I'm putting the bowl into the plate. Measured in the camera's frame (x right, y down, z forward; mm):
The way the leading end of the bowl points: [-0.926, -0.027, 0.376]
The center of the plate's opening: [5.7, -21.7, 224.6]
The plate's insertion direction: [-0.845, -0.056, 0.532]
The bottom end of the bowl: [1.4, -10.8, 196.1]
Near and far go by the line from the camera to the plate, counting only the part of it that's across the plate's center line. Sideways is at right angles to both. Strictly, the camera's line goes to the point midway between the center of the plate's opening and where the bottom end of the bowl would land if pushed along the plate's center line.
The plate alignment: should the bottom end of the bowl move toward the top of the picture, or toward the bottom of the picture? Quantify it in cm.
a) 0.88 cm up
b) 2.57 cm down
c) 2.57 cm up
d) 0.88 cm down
a

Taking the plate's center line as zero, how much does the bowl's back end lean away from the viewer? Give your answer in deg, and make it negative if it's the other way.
10

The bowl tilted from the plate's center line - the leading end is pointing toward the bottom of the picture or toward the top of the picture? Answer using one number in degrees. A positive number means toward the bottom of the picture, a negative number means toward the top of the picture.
1

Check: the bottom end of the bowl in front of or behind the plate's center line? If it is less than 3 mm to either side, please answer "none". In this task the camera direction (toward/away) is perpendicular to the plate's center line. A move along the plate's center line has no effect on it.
In front
